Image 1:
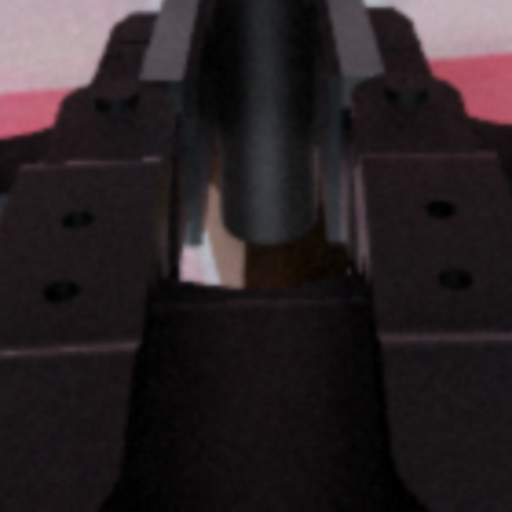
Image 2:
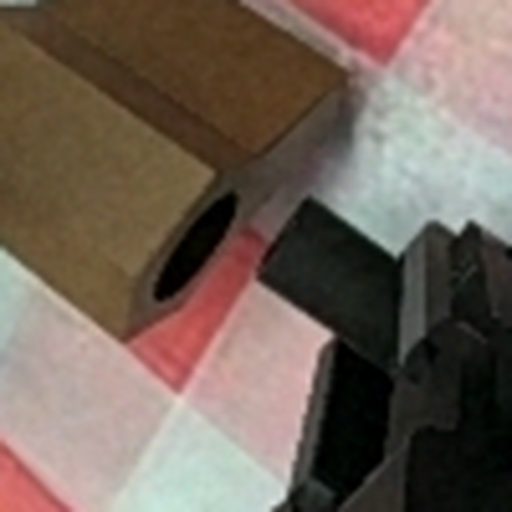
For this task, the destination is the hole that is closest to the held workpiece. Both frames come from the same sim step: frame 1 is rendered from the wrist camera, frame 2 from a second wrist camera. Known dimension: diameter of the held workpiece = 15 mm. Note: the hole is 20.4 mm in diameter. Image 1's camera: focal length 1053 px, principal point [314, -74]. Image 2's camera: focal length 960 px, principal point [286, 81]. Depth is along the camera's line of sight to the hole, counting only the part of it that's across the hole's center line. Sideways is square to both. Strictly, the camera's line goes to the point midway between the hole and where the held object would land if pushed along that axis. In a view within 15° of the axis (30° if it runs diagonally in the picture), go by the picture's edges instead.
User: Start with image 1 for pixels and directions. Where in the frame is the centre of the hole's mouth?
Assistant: [340, 249]

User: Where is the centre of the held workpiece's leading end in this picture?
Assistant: [269, 214]

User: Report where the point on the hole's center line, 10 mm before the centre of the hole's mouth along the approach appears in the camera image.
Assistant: [333, 208]

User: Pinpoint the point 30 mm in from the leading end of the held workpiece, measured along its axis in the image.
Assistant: [263, 38]

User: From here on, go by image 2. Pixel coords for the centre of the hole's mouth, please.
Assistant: [197, 247]

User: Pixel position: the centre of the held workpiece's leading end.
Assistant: [281, 235]

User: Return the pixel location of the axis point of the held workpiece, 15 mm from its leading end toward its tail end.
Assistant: [364, 294]

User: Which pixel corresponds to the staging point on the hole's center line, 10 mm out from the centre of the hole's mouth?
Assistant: [248, 285]

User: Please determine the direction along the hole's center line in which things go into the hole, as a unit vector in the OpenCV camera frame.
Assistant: [-0.80, -0.53, 0.28]

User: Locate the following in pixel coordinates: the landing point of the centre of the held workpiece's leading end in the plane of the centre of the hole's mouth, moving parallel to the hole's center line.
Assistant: [224, 195]

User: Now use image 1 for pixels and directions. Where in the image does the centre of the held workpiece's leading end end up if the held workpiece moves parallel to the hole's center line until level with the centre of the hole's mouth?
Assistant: [278, 258]

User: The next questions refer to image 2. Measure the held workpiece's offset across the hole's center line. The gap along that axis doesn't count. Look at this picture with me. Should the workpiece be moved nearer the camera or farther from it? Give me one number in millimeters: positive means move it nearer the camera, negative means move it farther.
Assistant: -5 mm

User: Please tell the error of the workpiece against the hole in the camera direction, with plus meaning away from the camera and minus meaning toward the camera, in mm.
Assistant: -5 mm

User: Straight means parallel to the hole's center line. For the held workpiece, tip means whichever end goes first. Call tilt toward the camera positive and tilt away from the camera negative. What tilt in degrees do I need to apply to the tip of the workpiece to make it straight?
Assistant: -16°

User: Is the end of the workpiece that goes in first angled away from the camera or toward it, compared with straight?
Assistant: toward

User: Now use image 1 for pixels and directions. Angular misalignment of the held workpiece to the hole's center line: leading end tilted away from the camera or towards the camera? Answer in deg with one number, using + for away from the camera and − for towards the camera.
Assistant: -14

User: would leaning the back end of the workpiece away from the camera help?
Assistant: no
